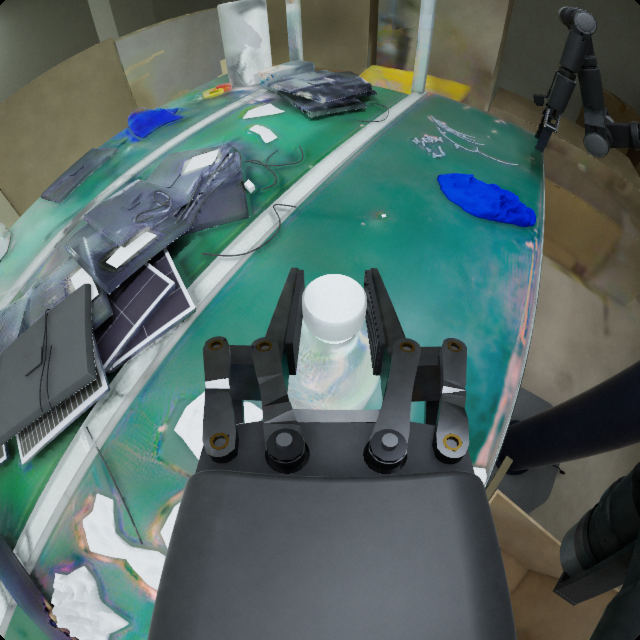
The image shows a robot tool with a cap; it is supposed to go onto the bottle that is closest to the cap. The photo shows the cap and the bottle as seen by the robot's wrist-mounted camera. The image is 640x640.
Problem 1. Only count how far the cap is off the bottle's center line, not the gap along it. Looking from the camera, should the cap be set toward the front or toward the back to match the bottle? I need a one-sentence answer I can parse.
It should be set toward the back.
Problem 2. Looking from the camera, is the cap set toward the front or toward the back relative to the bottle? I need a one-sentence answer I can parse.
It is set toward the front.
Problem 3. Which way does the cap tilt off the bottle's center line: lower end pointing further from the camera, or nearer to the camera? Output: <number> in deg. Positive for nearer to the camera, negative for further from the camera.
+3
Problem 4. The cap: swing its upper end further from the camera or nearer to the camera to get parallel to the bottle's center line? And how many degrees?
Nearer, 3°
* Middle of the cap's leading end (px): (334, 314)
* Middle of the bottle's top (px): (333, 321)
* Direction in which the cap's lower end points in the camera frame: [0.02, 0.53, 0.85]
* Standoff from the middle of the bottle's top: 0.012 m
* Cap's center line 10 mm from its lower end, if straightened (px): (334, 305)
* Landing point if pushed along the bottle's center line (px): (333, 324)
